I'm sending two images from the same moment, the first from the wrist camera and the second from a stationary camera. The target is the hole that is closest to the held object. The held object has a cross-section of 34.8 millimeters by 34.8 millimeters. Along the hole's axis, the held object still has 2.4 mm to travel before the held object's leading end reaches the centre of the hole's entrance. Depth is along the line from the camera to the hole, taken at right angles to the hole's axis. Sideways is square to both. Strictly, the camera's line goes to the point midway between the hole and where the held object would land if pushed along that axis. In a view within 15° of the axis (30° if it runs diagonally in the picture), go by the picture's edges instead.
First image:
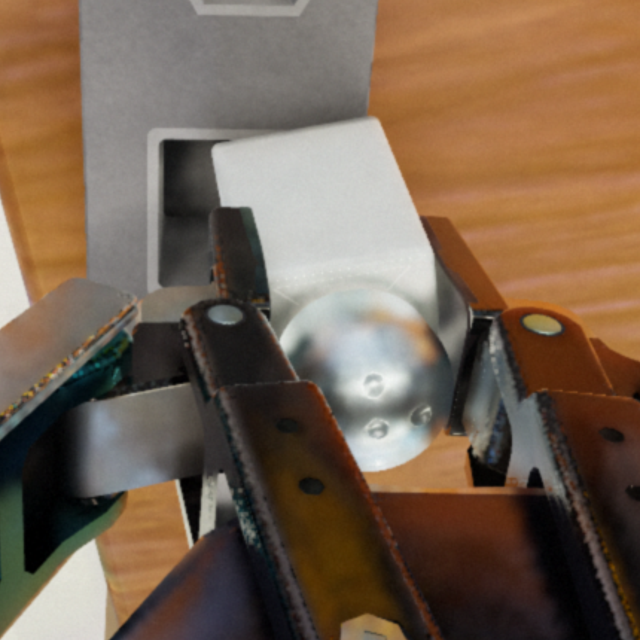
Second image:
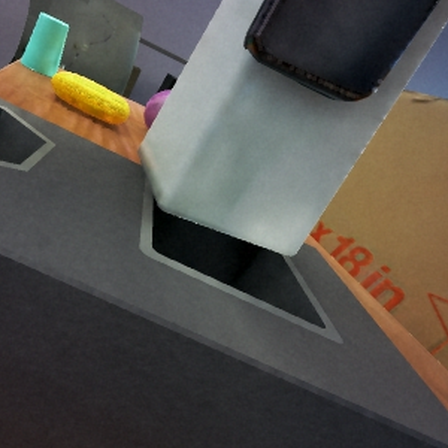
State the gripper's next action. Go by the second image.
Twist the held object 11° clockwise, as seen from its back end. Move the held object 9 mm to the right and 11 mm nearer to the camera. Then guide it straight in.
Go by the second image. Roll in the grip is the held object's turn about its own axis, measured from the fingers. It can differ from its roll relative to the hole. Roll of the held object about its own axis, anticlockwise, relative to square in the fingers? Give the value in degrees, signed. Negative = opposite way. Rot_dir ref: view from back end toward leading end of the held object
+13
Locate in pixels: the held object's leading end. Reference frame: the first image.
[304, 204]
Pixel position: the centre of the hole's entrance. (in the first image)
[239, 217]
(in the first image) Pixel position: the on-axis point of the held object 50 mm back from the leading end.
[342, 322]
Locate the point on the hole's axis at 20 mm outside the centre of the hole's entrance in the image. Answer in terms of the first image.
[244, 259]
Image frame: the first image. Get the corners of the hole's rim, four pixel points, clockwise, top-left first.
[158, 138], [327, 141], [315, 290], [158, 287]
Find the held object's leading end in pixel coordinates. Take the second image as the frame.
[204, 199]
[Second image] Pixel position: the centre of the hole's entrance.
[224, 240]
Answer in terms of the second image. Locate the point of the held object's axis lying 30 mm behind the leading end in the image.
[272, 87]
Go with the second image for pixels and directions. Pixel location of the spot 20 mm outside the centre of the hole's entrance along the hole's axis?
[278, 163]
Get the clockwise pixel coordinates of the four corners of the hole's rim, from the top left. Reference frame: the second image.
[153, 179], [269, 234], [329, 331], [151, 250]
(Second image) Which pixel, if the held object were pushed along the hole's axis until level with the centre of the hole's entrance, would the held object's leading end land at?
[199, 207]
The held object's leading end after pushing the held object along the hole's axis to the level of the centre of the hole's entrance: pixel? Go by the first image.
[303, 200]
